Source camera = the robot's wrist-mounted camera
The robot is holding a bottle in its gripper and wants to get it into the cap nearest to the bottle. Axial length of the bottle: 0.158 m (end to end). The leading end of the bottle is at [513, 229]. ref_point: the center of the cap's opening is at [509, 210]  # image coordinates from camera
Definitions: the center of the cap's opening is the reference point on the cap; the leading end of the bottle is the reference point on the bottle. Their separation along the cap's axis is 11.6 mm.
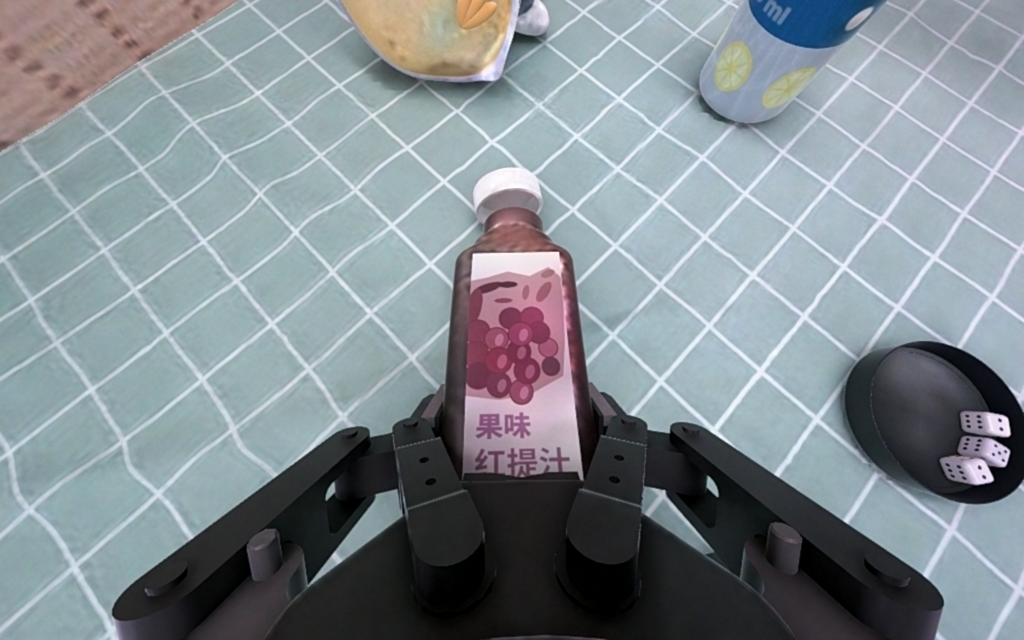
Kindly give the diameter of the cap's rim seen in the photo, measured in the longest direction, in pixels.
61 px
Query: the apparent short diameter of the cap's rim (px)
35 px
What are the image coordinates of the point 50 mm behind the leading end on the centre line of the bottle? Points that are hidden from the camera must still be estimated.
[515, 301]
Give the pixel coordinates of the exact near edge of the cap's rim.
[506, 191]
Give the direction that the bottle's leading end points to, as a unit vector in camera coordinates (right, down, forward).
[-0.02, -0.89, 0.46]
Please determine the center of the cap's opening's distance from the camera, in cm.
19.5 cm
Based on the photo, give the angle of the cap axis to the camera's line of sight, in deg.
57 deg
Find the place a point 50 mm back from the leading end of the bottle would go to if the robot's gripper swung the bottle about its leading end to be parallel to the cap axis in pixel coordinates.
[527, 309]
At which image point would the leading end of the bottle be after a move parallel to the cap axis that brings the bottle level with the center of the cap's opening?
[510, 213]
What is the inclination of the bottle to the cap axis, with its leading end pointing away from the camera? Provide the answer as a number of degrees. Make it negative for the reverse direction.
15
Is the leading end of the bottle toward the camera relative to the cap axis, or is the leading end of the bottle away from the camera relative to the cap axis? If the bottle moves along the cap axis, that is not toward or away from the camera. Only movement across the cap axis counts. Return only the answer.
Away
